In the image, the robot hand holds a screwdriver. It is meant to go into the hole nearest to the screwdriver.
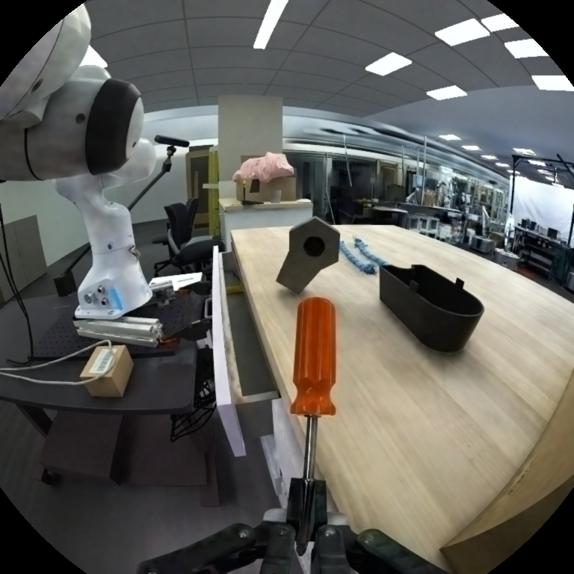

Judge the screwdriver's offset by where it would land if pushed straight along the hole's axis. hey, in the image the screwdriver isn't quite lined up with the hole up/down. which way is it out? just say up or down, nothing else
up
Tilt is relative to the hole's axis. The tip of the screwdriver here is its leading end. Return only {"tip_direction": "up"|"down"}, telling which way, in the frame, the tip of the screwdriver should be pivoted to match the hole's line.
{"tip_direction": "down"}
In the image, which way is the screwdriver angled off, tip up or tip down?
Tip up
